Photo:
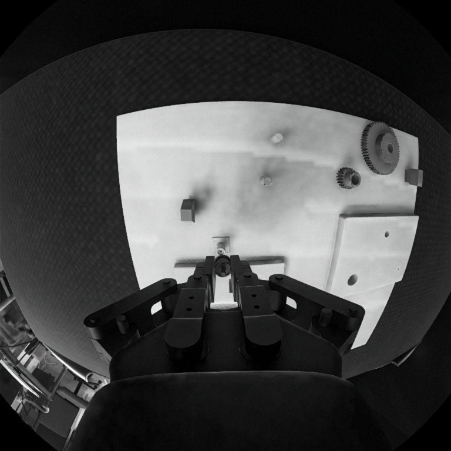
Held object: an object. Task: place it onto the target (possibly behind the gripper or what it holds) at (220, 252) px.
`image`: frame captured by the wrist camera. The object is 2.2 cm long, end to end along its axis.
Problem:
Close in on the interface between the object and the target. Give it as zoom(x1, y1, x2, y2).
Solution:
zoom(180, 220, 280, 320)
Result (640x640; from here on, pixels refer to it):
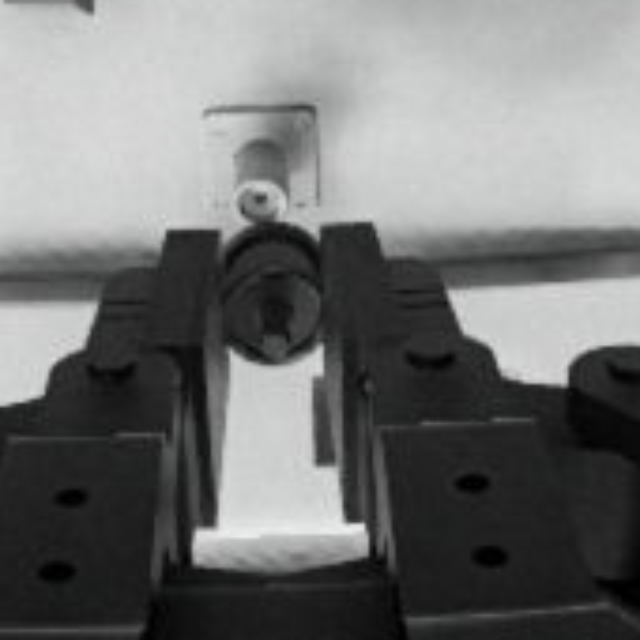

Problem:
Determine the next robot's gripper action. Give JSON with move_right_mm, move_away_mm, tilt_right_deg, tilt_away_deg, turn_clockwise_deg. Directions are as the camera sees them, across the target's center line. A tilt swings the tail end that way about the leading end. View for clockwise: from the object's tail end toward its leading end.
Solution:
{"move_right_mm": -1.6, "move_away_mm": -1.8, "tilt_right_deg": 0, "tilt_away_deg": 4, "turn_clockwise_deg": 0}
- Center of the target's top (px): [260, 204]
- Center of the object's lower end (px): [272, 270]
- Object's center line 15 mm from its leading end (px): [273, 320]
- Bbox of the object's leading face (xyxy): [217, 219, 327, 319]
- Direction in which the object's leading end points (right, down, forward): [-0.02, -0.22, 0.97]
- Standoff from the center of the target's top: 17 mm
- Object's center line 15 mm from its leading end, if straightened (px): [273, 328]
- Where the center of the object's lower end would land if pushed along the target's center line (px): [271, 215]
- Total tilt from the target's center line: 4°
